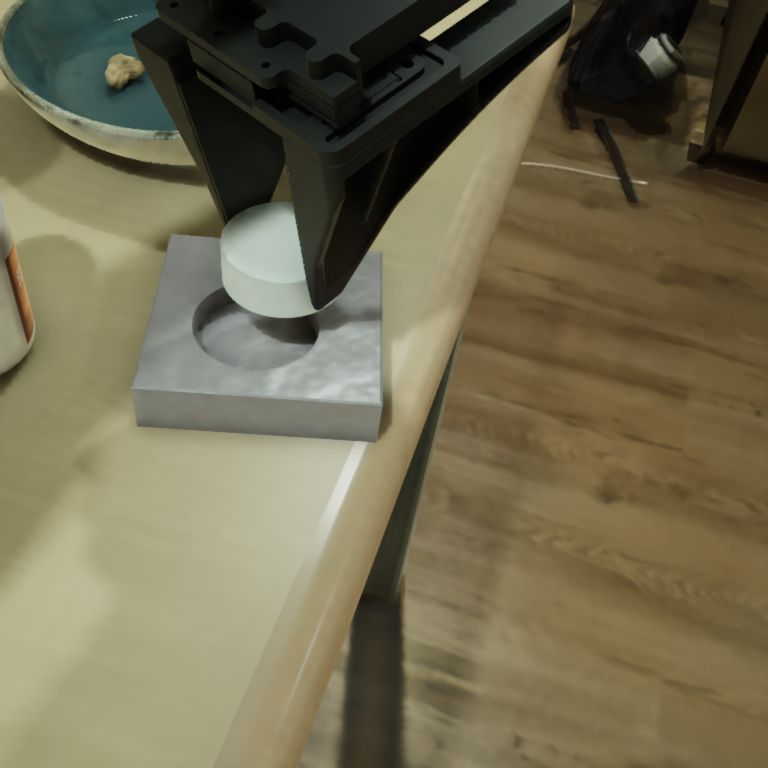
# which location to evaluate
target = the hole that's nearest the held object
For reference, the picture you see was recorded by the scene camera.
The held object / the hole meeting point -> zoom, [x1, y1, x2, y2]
[130, 150, 420, 440]
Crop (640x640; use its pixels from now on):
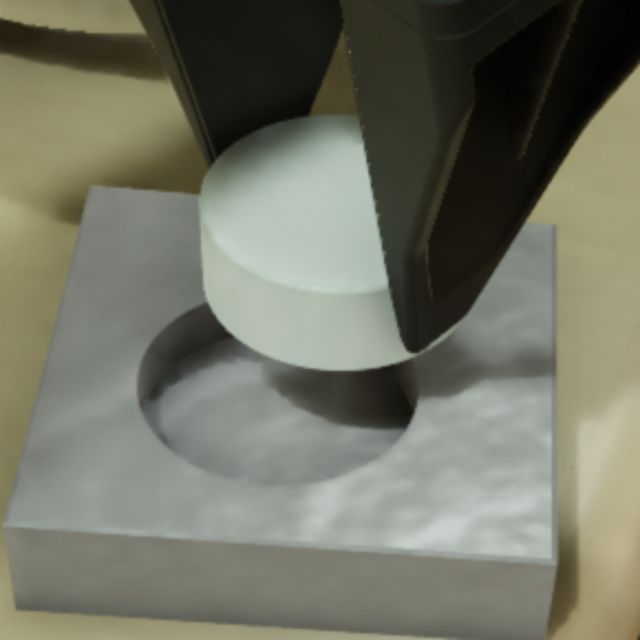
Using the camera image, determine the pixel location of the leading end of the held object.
(339, 278)
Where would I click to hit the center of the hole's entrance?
(279, 383)
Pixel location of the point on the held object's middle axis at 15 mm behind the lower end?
(340, 207)
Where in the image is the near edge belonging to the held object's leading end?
(339, 372)
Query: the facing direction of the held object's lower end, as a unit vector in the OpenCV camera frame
[-0.09, 0.66, 0.74]
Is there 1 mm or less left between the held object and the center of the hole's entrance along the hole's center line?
no
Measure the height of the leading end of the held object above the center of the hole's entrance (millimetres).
15.6 mm
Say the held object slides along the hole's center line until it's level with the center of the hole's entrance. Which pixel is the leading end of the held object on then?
(337, 347)
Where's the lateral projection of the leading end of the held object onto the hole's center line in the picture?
(279, 313)
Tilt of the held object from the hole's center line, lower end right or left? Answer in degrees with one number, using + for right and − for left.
1
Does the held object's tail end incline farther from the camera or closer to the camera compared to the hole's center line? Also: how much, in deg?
0°
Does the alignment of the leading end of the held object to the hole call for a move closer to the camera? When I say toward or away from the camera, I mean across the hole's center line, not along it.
yes
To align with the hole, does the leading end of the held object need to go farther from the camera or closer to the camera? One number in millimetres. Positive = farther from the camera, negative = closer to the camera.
-9.1
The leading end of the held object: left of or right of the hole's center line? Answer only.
right
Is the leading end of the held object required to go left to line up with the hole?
yes
